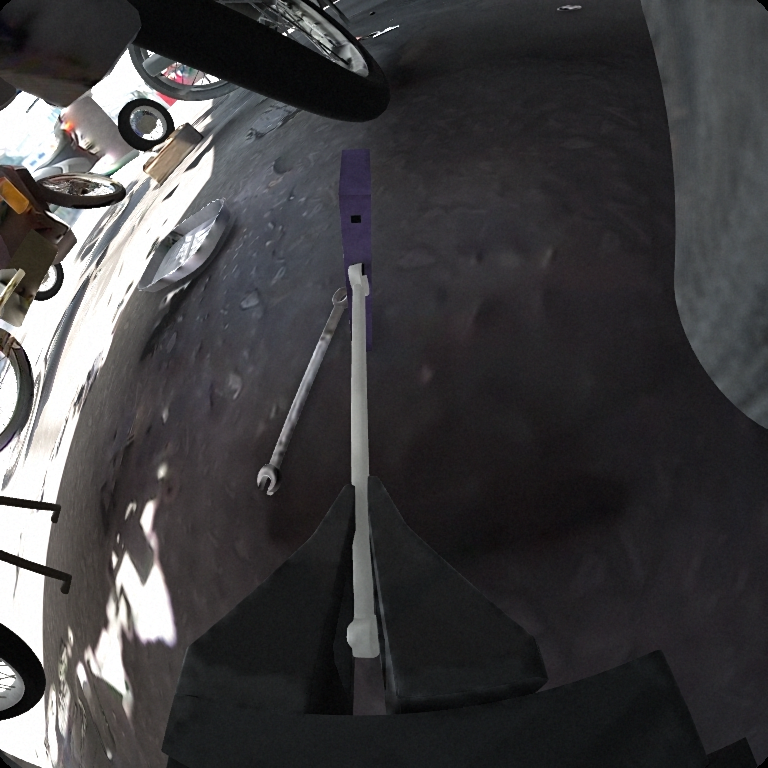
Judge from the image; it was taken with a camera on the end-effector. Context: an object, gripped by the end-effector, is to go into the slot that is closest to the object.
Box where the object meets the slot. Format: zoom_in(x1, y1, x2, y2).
zoom_in(290, 220, 450, 380)
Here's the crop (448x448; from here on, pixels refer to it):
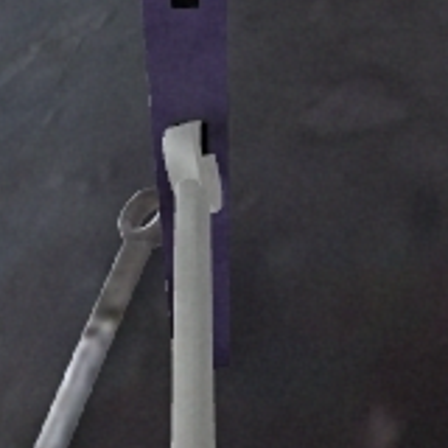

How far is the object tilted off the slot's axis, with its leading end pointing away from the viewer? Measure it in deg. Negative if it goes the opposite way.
8

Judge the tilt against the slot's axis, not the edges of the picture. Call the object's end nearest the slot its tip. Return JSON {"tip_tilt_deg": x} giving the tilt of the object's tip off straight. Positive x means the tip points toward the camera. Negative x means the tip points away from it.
{"tip_tilt_deg": -8}

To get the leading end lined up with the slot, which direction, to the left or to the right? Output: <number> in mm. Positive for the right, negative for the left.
0

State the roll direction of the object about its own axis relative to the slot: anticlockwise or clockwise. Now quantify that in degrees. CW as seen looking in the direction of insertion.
18 deg anticlockwise

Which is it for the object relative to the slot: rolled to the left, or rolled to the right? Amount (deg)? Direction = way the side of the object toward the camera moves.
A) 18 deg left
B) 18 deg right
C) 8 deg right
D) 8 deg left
A

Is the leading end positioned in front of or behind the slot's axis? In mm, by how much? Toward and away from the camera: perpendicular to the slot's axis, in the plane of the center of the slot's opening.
5 mm in front

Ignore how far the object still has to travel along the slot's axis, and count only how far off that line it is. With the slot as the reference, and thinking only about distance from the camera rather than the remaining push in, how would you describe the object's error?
Closer to the camera than the target

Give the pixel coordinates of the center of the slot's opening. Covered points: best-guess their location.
[191, 154]

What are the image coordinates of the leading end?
[193, 140]

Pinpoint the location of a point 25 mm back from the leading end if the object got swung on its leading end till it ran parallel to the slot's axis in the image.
[194, 257]

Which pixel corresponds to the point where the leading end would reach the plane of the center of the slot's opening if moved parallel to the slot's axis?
[193, 136]

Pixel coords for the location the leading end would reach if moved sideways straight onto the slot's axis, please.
[191, 159]
